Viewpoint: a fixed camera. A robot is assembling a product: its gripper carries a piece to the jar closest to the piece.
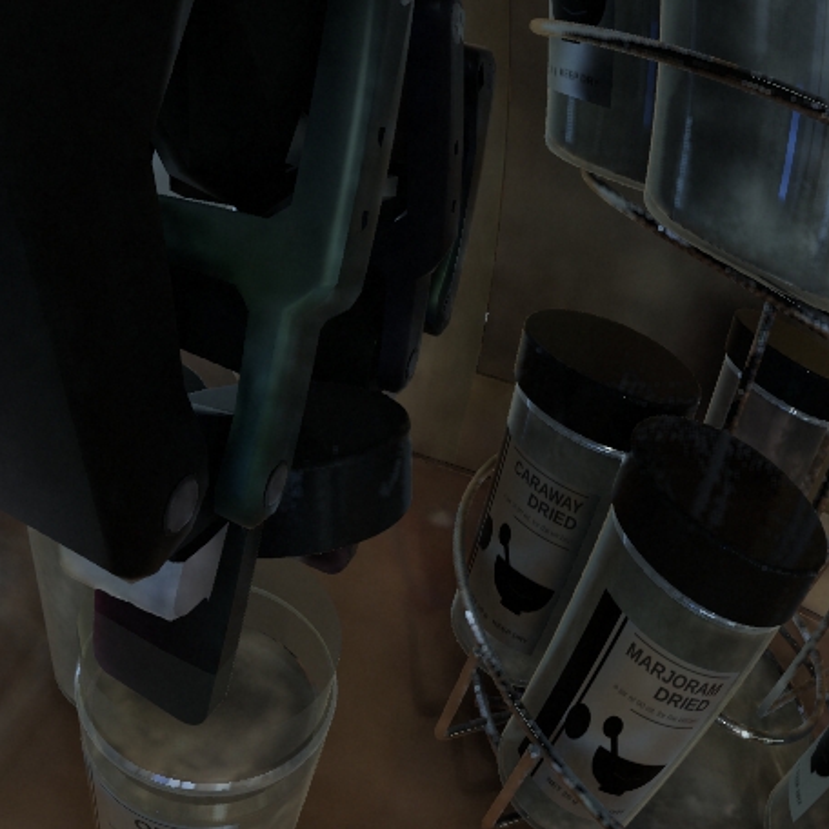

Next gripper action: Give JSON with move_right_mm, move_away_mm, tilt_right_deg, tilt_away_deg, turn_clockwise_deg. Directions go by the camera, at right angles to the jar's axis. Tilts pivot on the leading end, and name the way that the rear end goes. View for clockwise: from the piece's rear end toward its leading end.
{"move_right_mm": -7.6, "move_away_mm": -20.1, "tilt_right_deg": 8, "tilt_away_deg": -15, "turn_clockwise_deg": 0}
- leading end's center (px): [270, 493]
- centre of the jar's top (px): [209, 622]
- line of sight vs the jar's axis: 42 degrees
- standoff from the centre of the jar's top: 9 mm
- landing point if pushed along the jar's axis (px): [266, 536]
